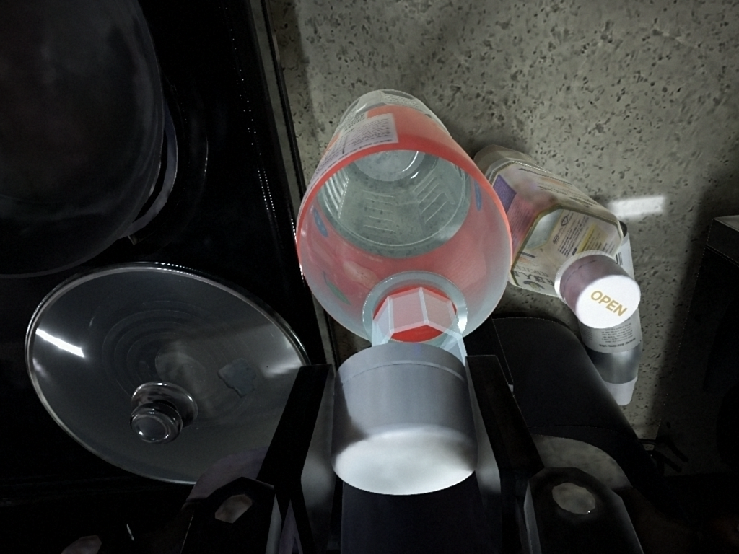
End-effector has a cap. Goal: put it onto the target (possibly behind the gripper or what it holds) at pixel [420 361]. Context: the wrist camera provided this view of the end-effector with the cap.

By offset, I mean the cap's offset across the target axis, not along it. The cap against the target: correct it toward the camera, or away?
away
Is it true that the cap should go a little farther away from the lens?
Yes
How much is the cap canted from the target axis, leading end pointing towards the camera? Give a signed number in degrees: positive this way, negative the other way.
15
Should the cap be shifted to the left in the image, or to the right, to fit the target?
It should be shifted to the right.
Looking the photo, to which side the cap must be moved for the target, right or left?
Right
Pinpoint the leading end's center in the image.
[400, 382]
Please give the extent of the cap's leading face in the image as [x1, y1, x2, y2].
[334, 340, 467, 416]
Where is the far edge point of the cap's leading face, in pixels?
[405, 416]
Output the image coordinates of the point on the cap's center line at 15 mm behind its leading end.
[405, 442]
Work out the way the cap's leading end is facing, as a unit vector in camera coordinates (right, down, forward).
[-0.01, -0.68, 0.74]
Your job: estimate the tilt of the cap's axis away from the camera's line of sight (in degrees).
56
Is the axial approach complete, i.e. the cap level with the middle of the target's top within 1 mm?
No
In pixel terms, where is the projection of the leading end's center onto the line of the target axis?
[425, 393]
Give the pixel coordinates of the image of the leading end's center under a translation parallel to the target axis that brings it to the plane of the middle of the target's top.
[398, 350]
